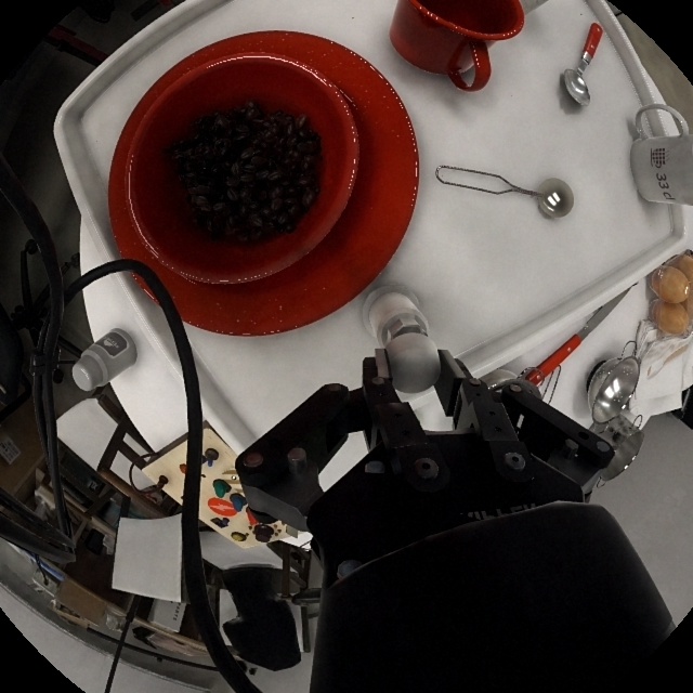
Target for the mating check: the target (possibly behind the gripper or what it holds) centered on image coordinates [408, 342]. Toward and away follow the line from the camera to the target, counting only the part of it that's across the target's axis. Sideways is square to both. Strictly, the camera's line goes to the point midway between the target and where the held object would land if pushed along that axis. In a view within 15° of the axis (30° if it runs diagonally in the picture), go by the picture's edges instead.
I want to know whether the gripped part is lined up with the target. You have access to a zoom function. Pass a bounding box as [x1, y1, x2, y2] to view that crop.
[350, 290, 470, 410]
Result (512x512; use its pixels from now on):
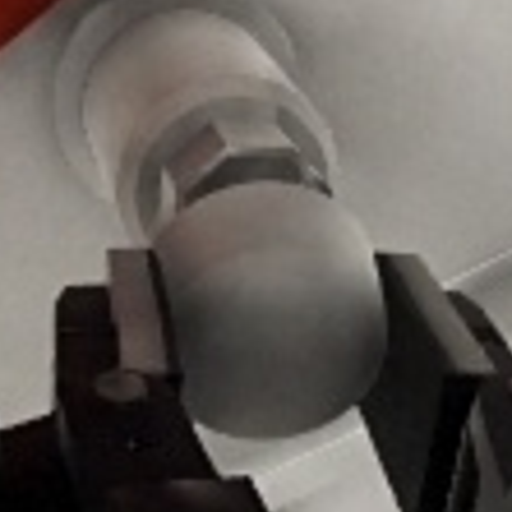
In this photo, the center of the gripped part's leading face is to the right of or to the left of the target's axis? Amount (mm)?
left, 3.8 mm
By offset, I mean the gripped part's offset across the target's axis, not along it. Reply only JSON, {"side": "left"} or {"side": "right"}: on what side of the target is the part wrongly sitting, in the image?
{"side": "left"}
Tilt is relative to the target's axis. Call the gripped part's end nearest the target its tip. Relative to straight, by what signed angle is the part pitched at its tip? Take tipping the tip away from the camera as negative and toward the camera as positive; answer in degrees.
+5.7°
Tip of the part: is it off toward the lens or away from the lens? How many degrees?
Toward the lens, 5.7°
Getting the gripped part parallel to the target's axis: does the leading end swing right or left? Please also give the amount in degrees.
left, 8.6°
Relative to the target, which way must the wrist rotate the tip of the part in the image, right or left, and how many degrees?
Left, 8.6 degrees
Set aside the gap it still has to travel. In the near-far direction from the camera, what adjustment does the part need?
Move it farther from the camera.
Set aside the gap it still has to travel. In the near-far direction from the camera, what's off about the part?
It's too near the camera.
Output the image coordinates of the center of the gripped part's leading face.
(258, 286)
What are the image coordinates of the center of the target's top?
(252, 222)
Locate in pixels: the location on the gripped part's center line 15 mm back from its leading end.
(274, 354)
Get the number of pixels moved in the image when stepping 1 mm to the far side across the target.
5.9
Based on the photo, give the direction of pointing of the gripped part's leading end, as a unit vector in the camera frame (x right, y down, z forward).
[0.04, -0.53, 0.85]
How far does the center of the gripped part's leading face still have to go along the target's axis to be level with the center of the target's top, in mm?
24.8 mm
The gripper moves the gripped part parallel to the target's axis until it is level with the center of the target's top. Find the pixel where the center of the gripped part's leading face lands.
(220, 217)
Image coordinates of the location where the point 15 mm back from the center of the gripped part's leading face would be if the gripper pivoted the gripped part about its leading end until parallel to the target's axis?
(285, 338)
